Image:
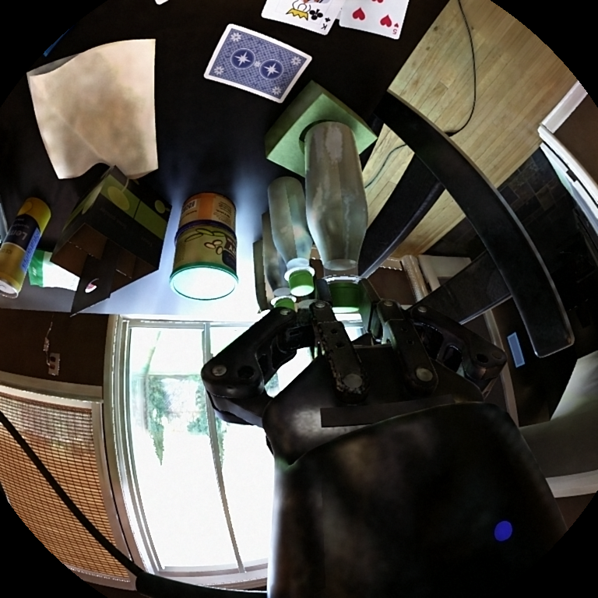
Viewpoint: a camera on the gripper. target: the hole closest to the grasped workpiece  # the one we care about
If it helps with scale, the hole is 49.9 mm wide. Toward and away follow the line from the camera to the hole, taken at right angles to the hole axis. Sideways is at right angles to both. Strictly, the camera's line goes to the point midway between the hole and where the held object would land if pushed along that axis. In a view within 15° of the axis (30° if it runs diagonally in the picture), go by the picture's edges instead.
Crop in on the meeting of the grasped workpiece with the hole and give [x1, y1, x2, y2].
[240, 50, 500, 310]
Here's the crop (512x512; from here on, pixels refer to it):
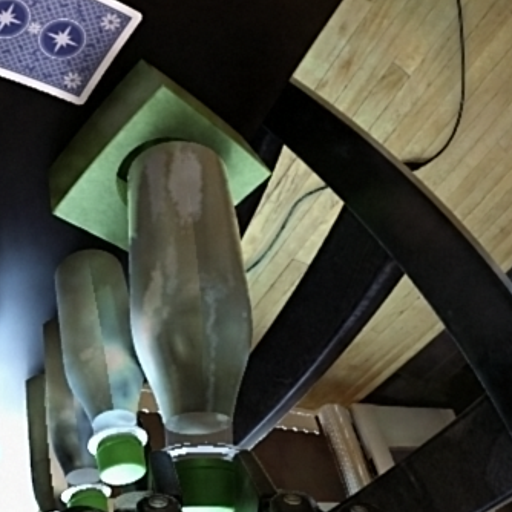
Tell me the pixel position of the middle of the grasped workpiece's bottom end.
[178, 178]
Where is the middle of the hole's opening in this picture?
[165, 179]
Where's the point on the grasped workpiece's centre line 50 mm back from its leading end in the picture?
[185, 252]
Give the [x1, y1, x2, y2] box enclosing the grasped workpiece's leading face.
[128, 141, 227, 211]
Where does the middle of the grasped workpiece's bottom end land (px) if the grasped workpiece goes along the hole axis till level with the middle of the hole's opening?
[174, 171]
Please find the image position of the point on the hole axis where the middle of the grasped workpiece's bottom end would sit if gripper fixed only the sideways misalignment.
[168, 186]
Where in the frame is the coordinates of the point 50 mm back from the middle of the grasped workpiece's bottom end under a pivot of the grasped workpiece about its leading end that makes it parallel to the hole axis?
[205, 233]
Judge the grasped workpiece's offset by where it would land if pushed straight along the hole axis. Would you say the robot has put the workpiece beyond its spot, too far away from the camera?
No
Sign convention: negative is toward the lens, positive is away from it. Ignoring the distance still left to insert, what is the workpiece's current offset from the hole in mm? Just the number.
-2
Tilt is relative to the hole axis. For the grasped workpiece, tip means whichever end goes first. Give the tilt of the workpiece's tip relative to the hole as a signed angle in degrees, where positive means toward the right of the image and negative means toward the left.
+13°
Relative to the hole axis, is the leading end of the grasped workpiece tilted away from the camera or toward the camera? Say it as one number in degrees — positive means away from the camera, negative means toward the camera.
-8
